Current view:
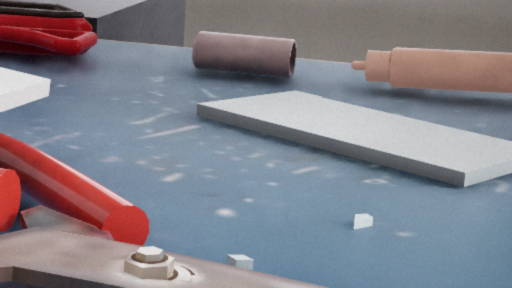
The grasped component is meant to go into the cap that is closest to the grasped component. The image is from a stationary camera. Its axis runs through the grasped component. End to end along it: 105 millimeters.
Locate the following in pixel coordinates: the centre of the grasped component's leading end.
(351, 65)
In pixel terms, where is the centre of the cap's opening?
(292, 58)
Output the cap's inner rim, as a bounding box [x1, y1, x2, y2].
[289, 42, 295, 75]
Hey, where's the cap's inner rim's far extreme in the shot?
(295, 59)
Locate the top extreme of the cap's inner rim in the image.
(294, 42)
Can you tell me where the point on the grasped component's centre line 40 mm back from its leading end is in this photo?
(491, 72)
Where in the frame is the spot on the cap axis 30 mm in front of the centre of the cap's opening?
(395, 68)
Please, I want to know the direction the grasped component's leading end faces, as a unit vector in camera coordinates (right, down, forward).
[-0.97, -0.07, 0.25]
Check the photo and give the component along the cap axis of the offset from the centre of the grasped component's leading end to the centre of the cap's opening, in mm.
17 mm
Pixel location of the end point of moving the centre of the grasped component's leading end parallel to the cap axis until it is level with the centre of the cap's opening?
(292, 59)
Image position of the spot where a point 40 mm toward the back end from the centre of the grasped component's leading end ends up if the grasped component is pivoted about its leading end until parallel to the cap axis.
(490, 78)
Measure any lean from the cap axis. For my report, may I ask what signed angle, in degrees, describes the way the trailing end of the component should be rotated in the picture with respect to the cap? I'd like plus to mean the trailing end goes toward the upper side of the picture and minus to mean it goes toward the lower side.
-3°
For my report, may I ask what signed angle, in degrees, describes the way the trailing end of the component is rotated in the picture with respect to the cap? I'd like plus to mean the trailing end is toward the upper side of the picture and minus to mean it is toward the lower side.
+3°
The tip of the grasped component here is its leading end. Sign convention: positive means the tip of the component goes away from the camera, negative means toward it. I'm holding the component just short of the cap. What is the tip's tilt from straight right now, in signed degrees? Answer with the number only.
4
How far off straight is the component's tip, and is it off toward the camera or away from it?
4°, away from the camera
